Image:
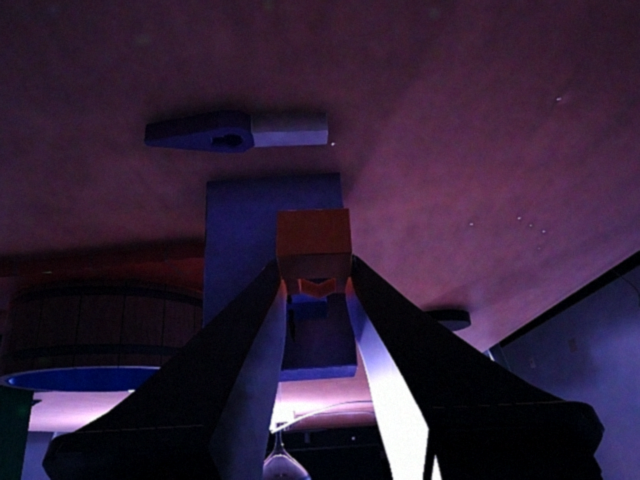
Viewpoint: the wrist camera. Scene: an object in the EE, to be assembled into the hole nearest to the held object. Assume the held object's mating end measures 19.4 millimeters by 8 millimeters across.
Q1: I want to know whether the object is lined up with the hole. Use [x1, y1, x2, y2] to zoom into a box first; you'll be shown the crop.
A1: [220, 170, 410, 360]
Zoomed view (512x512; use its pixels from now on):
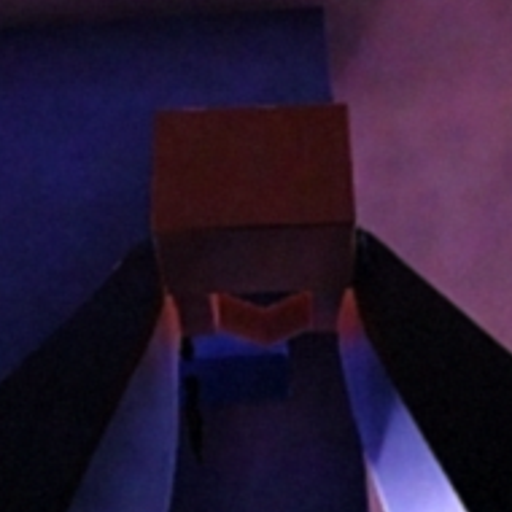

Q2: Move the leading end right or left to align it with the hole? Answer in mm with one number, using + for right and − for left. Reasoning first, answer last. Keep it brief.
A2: Leading end at (266, 335), hole at (200, 362)
Gap along the axis ≈ 10.3 mm
Pushed straight in, it lands at (268, 356)
Its miss has a component of 67.9 px right
Scale that way ≈ 7.7 px/mm
Offset = 67.9 / 7.7 = 8.8 mm
So: -8.8

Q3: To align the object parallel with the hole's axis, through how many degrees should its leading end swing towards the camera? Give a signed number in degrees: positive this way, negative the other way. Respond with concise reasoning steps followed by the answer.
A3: If it were straight, the object would be seen about 16° from end-on
It's seen about 24° from end-on
Its rear end leans 24 - 16 = 8° farther from the camera, so its leading end points closer to the camera
So: -8

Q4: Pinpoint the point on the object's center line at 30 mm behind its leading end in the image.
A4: (256, 214)

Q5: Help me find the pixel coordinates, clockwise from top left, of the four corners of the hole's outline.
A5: (113, 326), (284, 314), (290, 398), (114, 410)

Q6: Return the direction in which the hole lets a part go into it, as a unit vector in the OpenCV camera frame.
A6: [0.03, 0.38, 0.93]

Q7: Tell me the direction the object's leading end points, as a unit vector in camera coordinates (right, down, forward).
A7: [0.03, 0.51, 0.86]
